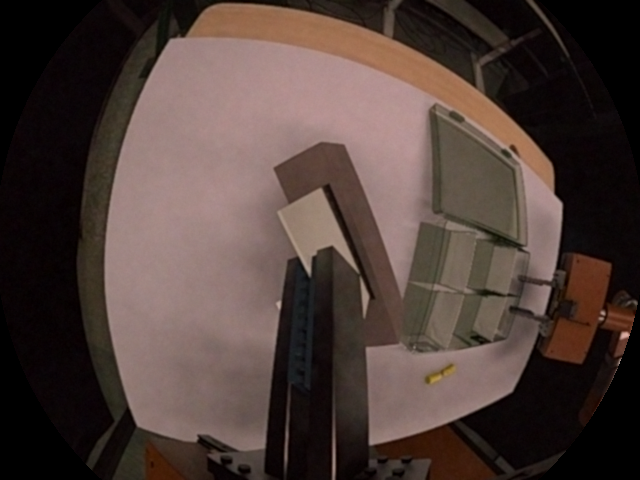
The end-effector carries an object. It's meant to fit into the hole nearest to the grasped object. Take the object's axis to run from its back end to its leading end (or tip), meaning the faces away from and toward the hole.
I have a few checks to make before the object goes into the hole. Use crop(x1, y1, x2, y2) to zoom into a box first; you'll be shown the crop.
crop(260, 110, 490, 340)
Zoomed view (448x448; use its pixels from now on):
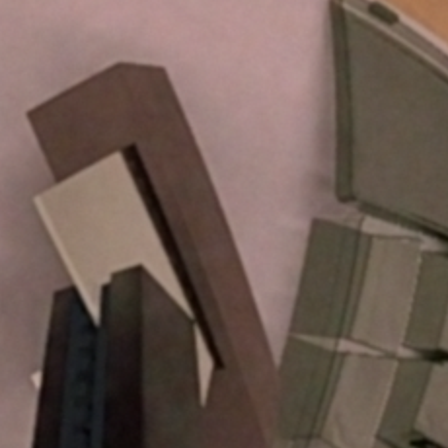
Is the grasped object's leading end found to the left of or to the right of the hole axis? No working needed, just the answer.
Left
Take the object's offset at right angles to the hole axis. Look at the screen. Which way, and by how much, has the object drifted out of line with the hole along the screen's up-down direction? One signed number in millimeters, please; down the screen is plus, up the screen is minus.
-0.9 mm
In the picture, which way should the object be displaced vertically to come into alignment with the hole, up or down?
Down
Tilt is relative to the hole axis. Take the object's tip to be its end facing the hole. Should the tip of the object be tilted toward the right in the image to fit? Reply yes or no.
yes
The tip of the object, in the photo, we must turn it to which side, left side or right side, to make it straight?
right
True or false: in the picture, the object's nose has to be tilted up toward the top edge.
False
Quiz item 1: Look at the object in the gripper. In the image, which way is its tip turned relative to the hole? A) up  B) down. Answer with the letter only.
A
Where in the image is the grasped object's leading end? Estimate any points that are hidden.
[169, 267]
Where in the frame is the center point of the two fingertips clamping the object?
[127, 312]
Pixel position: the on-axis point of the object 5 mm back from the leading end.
[165, 276]
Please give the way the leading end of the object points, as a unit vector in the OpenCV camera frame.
[0.30, -0.40, 0.87]
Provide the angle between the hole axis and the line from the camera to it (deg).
28 degrees
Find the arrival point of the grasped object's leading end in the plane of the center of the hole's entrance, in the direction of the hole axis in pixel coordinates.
[172, 262]
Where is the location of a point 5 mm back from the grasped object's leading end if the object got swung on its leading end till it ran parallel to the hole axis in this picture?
[163, 275]
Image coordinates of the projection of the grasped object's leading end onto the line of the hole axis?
[174, 271]
